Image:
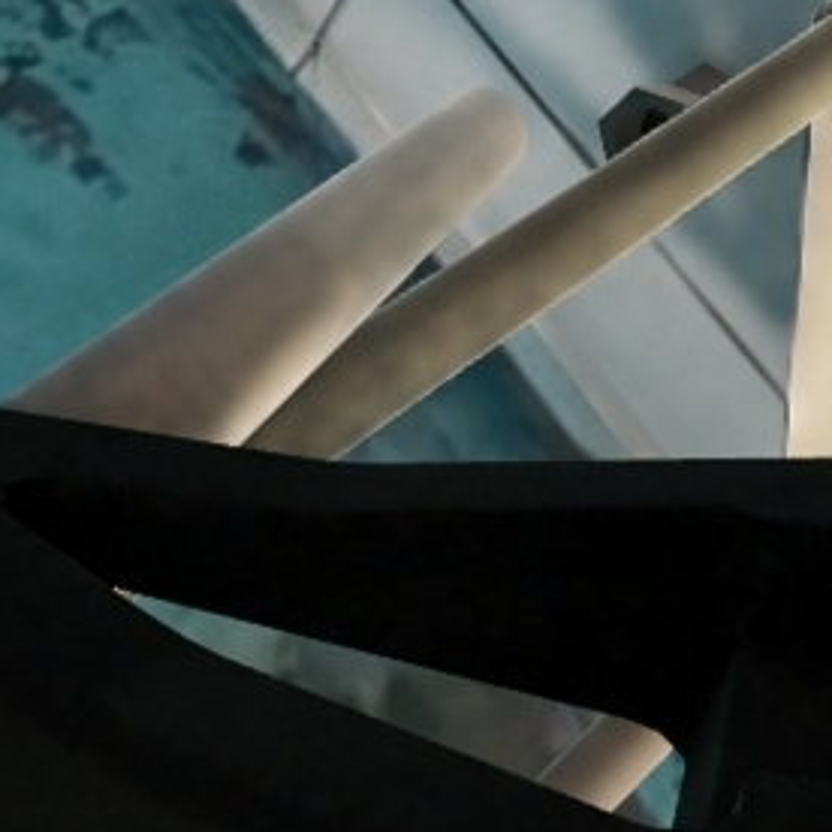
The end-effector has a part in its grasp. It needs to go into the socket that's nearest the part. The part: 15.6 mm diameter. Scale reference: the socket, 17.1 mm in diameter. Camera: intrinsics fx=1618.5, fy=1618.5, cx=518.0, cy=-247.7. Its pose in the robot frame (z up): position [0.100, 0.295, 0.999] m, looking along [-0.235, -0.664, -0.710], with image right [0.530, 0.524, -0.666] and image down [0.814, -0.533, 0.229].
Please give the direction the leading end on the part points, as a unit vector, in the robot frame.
[-0.09, -0.57, -0.81]
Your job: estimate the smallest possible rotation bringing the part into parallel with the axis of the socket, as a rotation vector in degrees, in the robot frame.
[1, -8, 6]
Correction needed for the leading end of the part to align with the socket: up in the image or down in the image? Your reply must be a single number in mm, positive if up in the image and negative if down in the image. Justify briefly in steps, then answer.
Leading end at (482, 132), socket at (645, 138)
Gap along the axis ≈ 161.4 mm
Pushed straight in, it lands at (676, 110)
Its miss has a component of 28.8 px up in the image
Scale that way ≈ 3.88 px/mm
Offset = 28.8 / 3.88 = 7.4 mm
Answer: -7.4
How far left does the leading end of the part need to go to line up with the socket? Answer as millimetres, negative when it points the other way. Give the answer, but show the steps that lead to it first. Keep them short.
Leading end at (482, 132), socket at (645, 138)
Gap along the axis ≈ 161.4 mm
Pushed straight in, it lands at (676, 110)
Its miss has a component of 31.6 px right
Scale that way ≈ 3.71 px/mm
Offset = 31.6 / 3.71 = 8.5 mm
Answer: 8.5
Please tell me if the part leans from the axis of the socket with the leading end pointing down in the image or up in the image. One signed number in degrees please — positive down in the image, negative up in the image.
-8
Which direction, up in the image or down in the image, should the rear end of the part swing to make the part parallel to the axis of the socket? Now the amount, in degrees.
Up, 8°
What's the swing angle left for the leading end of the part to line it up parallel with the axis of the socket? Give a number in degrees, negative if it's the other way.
-6
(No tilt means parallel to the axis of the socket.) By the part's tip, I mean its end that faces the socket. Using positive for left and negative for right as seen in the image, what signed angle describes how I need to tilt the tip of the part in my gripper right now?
-6°
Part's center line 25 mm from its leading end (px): (447, 161)
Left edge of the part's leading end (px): (438, 133)
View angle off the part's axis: 16°
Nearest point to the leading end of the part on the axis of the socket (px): (435, 176)
